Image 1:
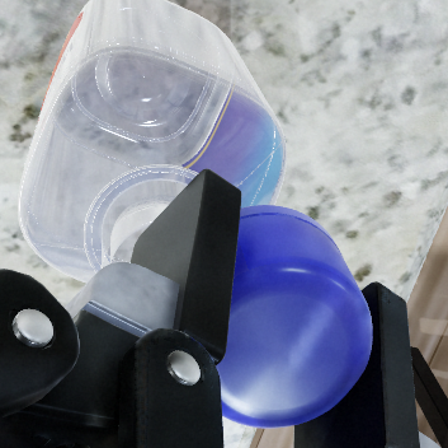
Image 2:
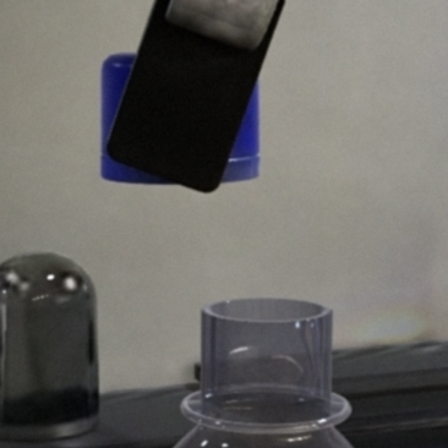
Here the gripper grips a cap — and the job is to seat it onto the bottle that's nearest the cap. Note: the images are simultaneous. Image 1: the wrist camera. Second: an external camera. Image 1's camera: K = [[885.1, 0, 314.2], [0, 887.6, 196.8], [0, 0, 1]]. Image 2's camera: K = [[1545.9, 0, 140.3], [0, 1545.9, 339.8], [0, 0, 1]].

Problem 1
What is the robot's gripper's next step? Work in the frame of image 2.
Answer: Shift the cap 16.6 mm right and 6.2 mm to the near side. Then slide it straight on.
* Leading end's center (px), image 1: [259, 285]
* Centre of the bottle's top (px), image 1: [164, 273]
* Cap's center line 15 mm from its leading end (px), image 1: [273, 326]
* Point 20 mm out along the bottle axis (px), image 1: [170, 321]
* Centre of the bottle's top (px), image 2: [266, 309]
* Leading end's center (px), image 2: [180, 176]
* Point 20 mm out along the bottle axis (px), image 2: [267, 205]
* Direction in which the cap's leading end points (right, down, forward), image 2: [0.01, 0.98, 0.20]
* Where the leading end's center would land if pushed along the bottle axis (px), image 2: [180, 303]
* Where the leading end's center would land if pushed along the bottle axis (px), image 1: [241, 230]
